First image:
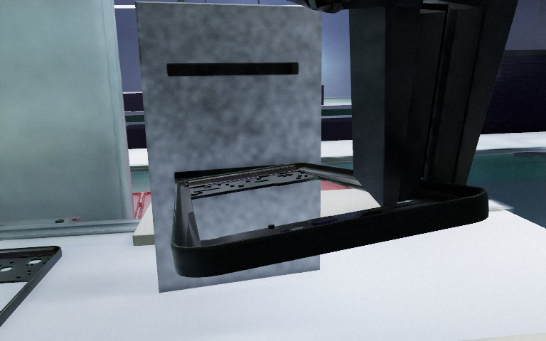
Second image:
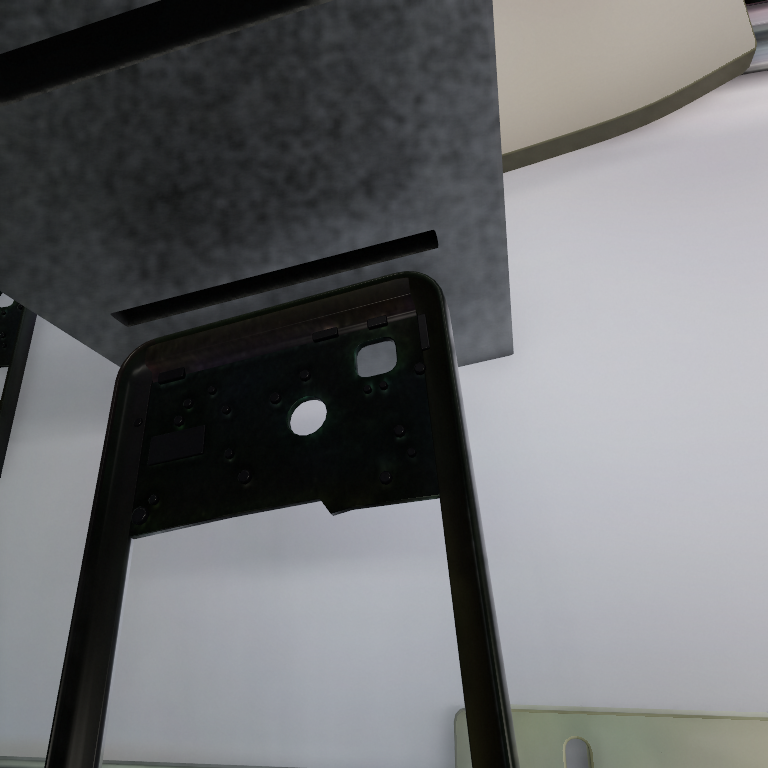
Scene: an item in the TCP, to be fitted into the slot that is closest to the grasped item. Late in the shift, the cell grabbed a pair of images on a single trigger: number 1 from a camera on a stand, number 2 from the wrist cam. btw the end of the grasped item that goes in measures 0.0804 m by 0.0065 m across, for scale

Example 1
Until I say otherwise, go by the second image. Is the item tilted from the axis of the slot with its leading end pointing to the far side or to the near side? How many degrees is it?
far side, 7°
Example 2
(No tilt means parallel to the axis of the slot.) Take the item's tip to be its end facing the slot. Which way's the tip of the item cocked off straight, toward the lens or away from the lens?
Away
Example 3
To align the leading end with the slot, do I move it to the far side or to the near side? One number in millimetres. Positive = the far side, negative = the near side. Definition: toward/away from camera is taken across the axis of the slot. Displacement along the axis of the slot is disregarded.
0.1
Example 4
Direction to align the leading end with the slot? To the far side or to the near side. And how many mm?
far side, 0.1 mm
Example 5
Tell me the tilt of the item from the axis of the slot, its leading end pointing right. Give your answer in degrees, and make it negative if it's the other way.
5
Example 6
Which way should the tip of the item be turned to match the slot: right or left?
Left
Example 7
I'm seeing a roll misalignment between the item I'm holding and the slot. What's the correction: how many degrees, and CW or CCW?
5° CW
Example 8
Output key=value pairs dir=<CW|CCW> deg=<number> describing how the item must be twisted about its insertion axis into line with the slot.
dir=CW deg=5
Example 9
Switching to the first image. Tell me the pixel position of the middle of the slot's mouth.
[239, 173]
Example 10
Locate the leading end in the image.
[242, 176]
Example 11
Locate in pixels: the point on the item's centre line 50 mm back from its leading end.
[256, 183]
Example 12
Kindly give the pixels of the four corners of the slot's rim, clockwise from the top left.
[174, 172], [298, 163], [298, 173], [174, 183]
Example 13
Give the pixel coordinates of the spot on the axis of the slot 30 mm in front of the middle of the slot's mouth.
[249, 184]
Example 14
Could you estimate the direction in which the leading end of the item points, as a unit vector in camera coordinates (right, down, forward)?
[-0.22, -0.06, 0.97]
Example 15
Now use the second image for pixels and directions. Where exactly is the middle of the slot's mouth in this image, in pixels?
[271, 281]
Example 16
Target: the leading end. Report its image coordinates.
[274, 313]
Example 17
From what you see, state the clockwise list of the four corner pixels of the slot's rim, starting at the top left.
[109, 313], [435, 229], [439, 247], [127, 327]
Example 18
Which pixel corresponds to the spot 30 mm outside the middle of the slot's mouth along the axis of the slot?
[281, 396]
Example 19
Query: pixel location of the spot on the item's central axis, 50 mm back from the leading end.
[269, 521]
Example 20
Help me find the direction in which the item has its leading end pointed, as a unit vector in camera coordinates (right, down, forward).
[-0.07, -0.85, 0.52]
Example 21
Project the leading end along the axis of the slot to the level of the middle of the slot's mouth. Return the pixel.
[271, 281]
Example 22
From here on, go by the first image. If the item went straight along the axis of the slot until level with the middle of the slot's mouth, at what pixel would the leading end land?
[239, 173]
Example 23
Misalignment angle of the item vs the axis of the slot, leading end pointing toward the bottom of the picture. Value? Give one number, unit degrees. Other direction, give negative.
8
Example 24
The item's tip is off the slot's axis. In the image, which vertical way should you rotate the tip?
Up
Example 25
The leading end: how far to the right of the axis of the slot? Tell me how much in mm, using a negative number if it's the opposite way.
0.1
